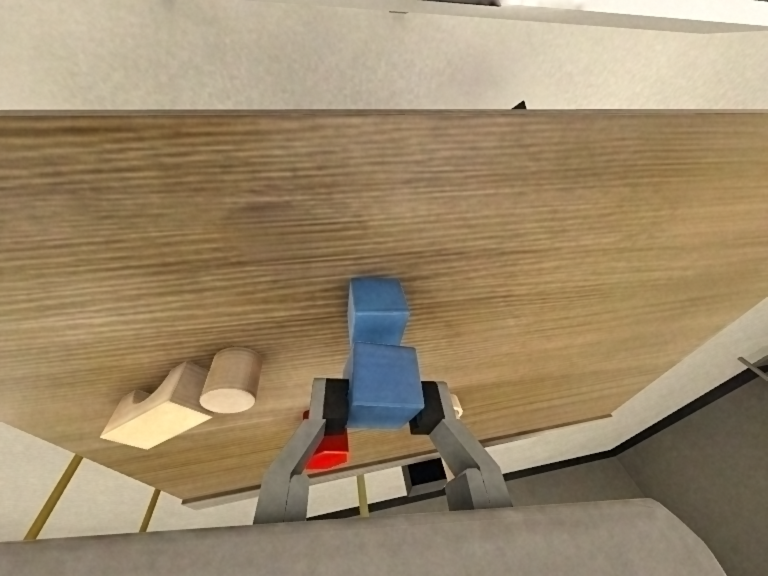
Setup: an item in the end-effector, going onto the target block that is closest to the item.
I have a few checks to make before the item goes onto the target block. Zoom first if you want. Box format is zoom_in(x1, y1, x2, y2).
zoom_in(260, 250, 450, 440)
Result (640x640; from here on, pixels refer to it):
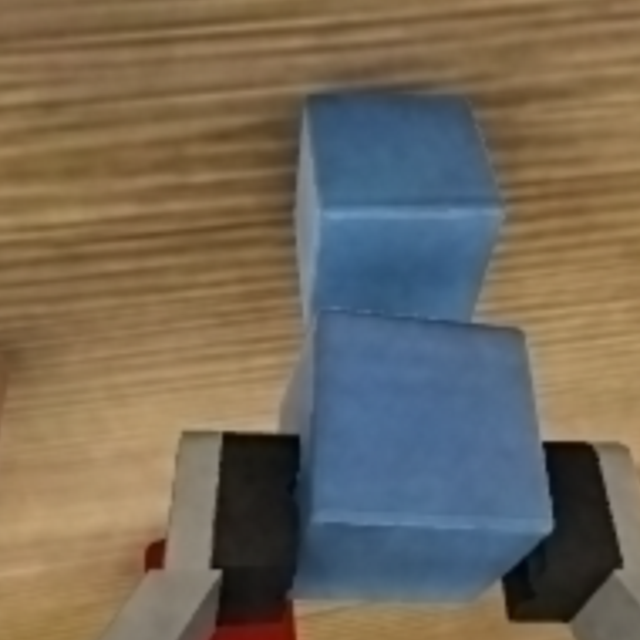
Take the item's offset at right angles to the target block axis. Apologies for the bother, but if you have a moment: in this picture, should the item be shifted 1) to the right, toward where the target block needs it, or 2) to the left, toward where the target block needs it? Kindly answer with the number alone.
1
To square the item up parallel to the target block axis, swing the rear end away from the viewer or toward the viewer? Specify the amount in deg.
3.9° toward
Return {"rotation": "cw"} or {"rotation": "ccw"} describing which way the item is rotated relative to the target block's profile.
{"rotation": "cw"}
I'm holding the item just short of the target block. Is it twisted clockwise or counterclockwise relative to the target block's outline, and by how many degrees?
Clockwise, 7.5 degrees.
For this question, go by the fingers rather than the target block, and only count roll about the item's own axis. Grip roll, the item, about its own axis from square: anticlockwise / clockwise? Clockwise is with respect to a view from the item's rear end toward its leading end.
Clockwise
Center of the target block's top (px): (403, 278)
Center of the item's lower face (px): (397, 364)
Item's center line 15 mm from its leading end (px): (402, 466)
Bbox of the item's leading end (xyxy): [277, 300, 527, 416]
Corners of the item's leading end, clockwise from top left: (318, 300), (527, 324), (461, 416), (277, 401)
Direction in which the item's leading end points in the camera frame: [-0.06, -0.72, 0.69]
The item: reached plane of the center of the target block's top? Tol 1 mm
No
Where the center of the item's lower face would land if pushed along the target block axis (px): (381, 282)
